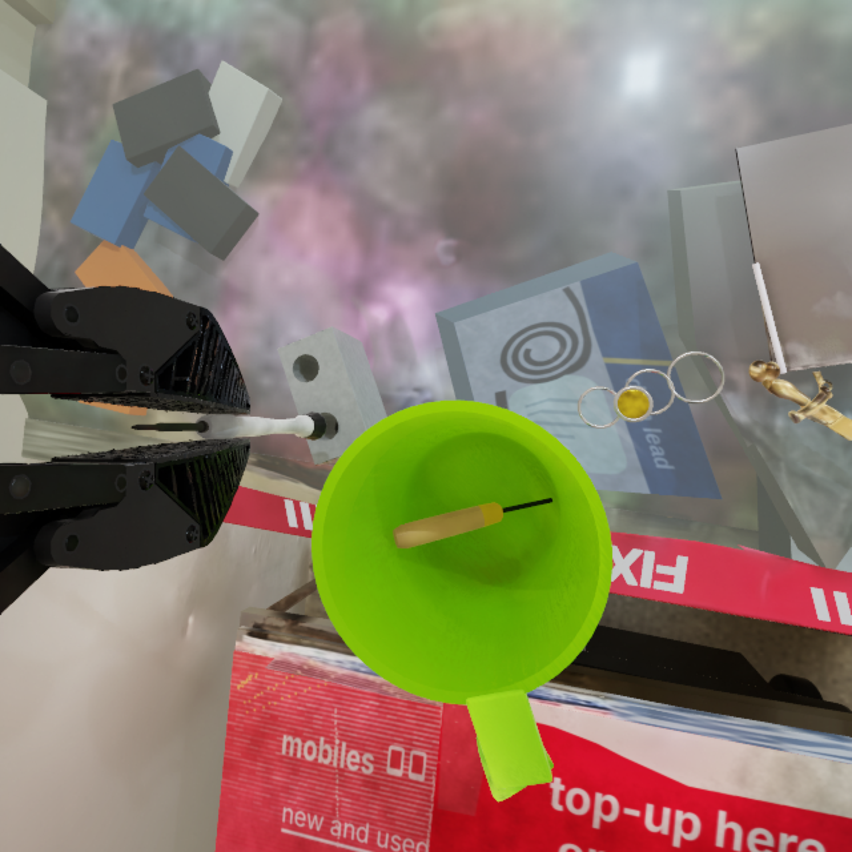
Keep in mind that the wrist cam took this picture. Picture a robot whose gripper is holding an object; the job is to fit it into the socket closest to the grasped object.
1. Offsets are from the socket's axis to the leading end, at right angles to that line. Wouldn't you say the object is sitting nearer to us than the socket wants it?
Yes

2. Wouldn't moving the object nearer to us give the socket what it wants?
No

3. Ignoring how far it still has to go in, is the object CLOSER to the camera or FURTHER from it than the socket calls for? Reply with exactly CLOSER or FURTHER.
CLOSER
